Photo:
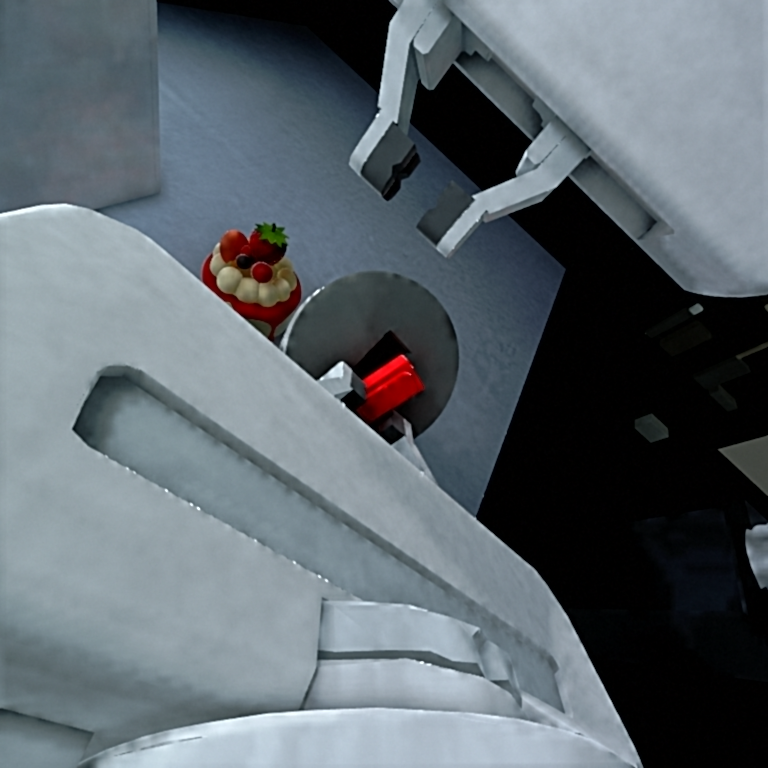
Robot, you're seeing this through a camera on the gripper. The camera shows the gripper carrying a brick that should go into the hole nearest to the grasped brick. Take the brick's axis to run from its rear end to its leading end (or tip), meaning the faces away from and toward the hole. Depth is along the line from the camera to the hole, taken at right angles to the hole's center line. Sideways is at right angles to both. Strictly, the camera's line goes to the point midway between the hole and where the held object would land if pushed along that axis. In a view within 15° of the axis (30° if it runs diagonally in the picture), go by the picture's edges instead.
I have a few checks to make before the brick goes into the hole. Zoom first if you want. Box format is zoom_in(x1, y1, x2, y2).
zoom_in(280, 290, 480, 490)
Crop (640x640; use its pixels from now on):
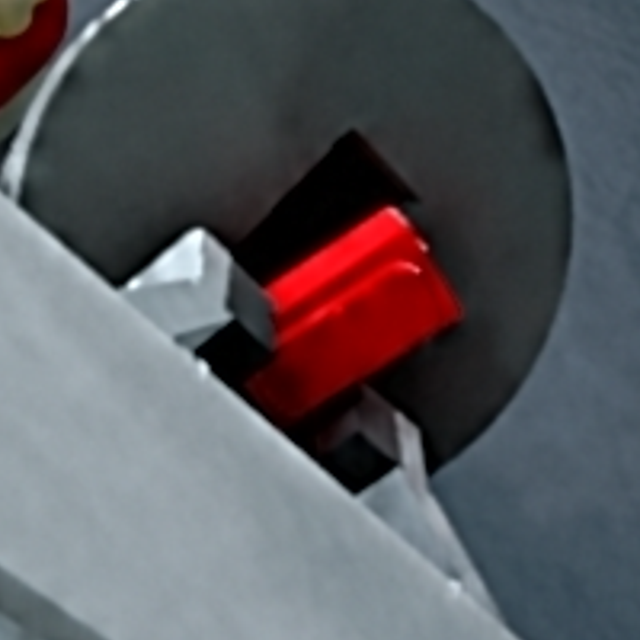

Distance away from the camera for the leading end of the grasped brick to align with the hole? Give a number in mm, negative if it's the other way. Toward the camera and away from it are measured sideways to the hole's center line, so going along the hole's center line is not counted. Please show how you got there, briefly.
Leading end at (327, 307), hole at (317, 241)
Gap along the axis ≈ 5.8 mm
Pushed straight in, it lands at (316, 301)
Its miss has a component of 27.2 px away from the camera
Scale that way ≈ 6.21 px/mm
Offset = 27.2 / 6.21 = 4.4 mm
Answer: -4.4

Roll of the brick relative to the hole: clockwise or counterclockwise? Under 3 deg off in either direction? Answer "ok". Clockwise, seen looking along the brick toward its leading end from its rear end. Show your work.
Across its leading end, its midline runs from (238, 366) to (416, 248)
Matched to the hole, that would run from (250, 380) to (405, 234)
So it's rolled about 11° clockwise
Answer: clockwise

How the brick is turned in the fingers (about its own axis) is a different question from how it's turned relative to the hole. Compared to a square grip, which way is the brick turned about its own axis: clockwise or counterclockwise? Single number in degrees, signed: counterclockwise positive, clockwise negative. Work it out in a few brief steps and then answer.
Across its leading end, its midline runs from (238, 366) to (416, 248)
Square in the fingers, that would run from (252, 381) to (404, 233)
So it's rolled about 12° clockwise
Answer: -12

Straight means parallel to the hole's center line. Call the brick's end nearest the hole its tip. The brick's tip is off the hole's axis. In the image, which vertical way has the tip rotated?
Up

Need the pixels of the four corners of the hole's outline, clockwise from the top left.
(352, 126), (424, 203), (282, 355), (204, 282)

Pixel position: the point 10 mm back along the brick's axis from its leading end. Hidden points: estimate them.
(343, 332)

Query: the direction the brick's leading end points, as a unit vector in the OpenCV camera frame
[-0.23, -0.34, 0.91]

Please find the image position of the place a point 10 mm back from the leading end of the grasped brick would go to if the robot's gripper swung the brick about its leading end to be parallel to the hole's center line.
(349, 321)
